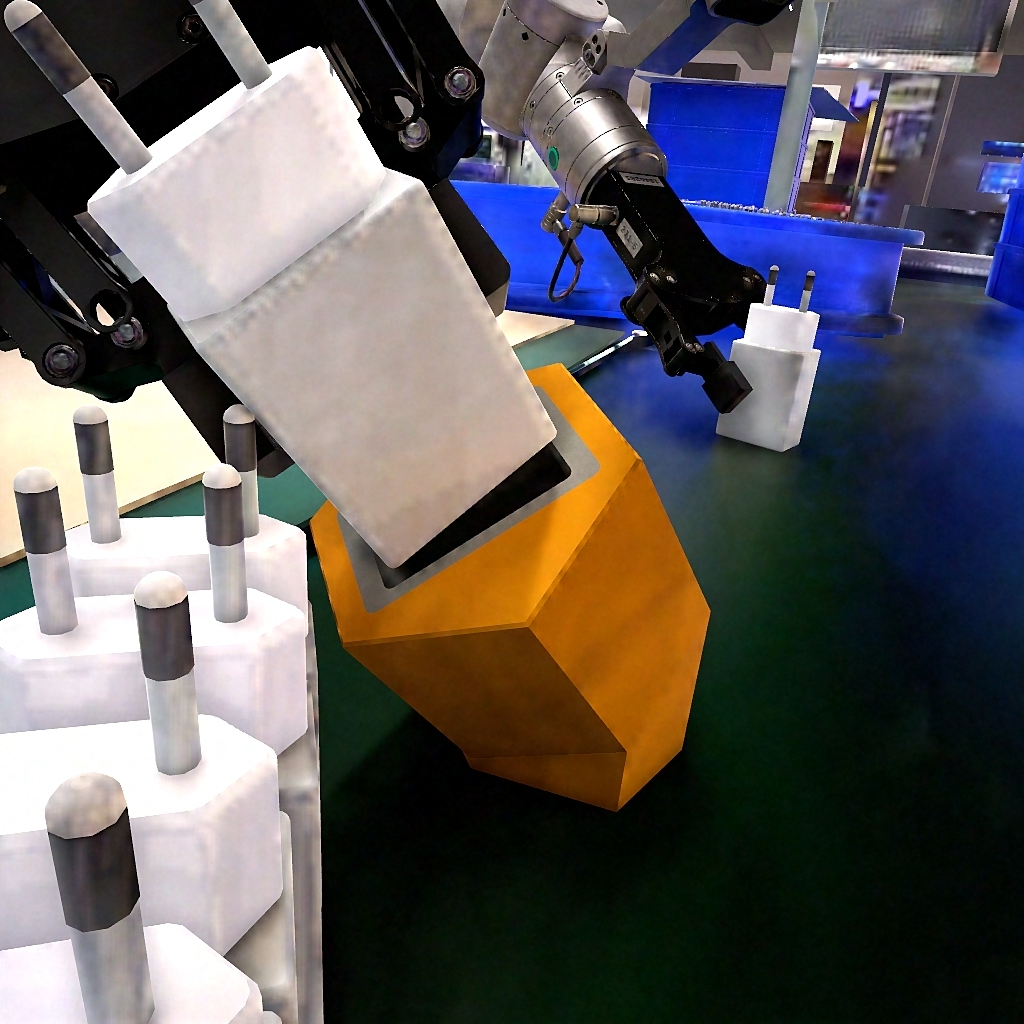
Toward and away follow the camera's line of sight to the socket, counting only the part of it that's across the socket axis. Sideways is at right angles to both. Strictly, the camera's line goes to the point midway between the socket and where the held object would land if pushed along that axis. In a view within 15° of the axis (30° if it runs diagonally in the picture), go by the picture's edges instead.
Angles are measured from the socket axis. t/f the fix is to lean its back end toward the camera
true
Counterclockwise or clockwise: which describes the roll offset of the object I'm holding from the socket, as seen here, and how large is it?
Counterclockwise, 12.0°.
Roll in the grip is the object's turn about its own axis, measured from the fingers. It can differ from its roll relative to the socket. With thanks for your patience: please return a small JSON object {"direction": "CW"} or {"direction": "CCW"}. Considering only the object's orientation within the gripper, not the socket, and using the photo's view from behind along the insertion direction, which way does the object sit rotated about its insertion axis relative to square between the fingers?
{"direction": "CCW"}
